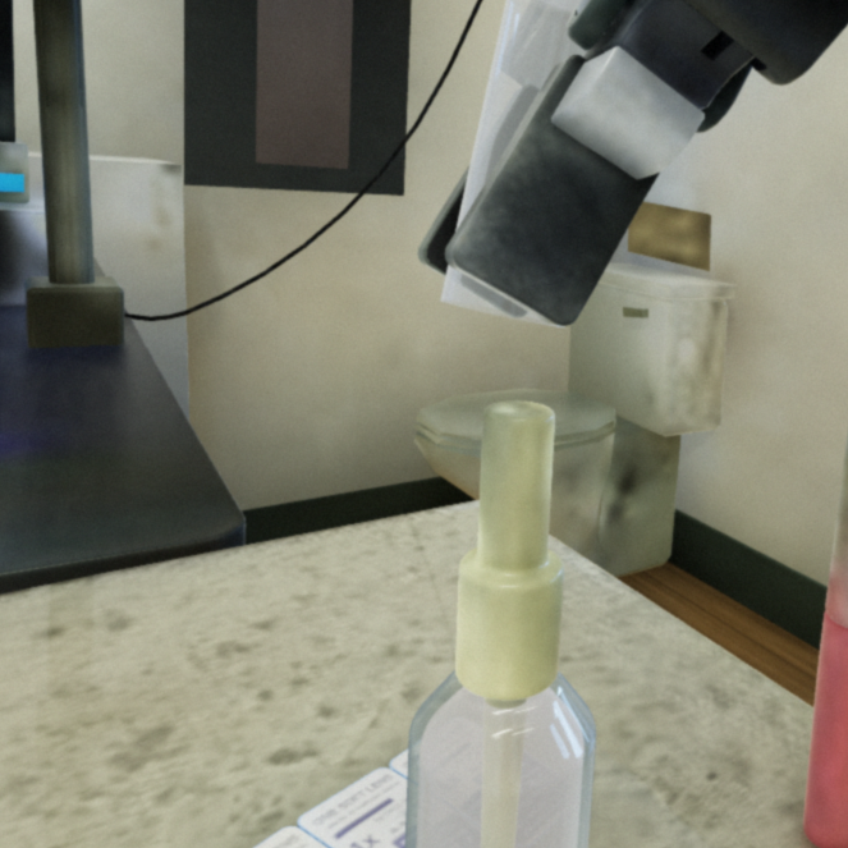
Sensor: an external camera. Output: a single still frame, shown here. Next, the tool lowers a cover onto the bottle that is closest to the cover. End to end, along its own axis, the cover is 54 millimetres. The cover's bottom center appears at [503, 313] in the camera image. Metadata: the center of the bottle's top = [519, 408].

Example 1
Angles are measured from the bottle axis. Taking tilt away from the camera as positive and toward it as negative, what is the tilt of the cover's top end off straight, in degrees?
+7°
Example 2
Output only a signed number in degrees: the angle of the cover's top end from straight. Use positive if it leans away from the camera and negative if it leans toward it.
7
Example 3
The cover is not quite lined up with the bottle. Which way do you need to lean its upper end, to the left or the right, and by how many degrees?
To the left, 9°
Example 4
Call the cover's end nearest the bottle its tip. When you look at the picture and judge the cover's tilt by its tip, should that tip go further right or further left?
The tip should go further right.
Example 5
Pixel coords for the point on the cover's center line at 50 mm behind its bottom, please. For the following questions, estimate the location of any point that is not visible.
[568, 23]
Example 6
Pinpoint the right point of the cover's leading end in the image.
[565, 327]
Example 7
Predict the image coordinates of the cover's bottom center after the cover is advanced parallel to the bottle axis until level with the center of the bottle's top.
[498, 403]
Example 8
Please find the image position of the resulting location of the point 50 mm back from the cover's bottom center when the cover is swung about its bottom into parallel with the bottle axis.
[520, 5]
